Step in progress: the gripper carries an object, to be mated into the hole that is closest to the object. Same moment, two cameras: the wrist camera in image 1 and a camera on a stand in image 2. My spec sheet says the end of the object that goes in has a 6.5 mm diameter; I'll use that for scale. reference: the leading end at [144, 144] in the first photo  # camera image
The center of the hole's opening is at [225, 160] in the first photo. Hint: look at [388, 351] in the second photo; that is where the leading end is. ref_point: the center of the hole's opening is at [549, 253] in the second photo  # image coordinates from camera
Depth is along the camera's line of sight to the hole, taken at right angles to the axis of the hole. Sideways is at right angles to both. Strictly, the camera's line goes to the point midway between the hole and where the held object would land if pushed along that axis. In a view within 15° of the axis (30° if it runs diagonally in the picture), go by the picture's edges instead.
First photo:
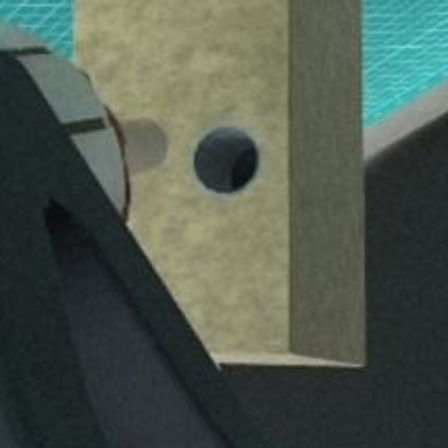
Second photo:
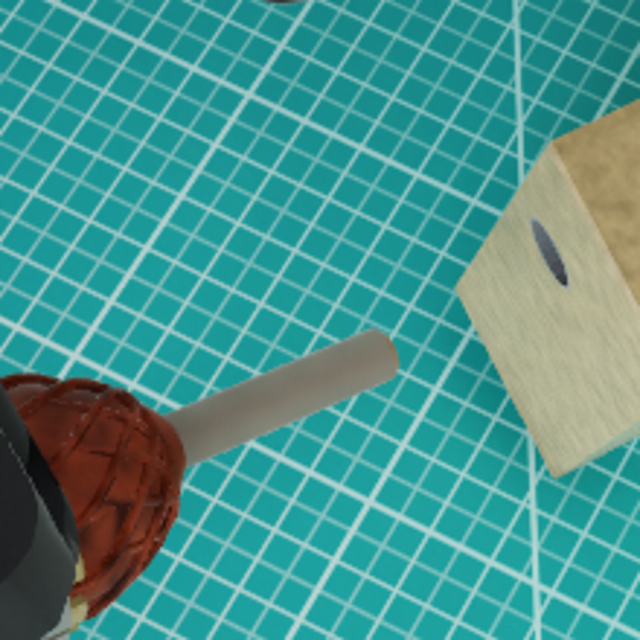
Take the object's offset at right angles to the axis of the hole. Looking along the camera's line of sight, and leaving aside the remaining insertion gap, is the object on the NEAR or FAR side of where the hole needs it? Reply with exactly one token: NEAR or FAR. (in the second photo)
NEAR
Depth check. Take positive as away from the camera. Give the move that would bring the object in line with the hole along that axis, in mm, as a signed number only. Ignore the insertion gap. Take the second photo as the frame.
+1.8
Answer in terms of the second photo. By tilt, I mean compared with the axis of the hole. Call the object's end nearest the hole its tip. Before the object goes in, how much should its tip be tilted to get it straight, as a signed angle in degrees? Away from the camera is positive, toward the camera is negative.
-14°
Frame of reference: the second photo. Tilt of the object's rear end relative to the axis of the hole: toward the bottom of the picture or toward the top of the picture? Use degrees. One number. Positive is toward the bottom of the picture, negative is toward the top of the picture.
-3
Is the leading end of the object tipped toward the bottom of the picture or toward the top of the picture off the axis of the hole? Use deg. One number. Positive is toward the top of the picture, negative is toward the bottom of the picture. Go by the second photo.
-3
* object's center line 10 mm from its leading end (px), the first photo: [114, 151]
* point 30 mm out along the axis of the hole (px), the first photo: [139, 120]
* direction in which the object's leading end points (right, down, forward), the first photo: [0.48, -0.07, 0.88]
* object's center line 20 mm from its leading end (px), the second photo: [238, 414]
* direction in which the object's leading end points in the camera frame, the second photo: [0.81, -0.35, 0.48]
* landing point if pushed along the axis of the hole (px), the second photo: [559, 266]
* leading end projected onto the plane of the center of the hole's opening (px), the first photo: [210, 172]
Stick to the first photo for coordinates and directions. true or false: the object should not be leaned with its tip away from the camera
true
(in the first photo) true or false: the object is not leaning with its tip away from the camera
false
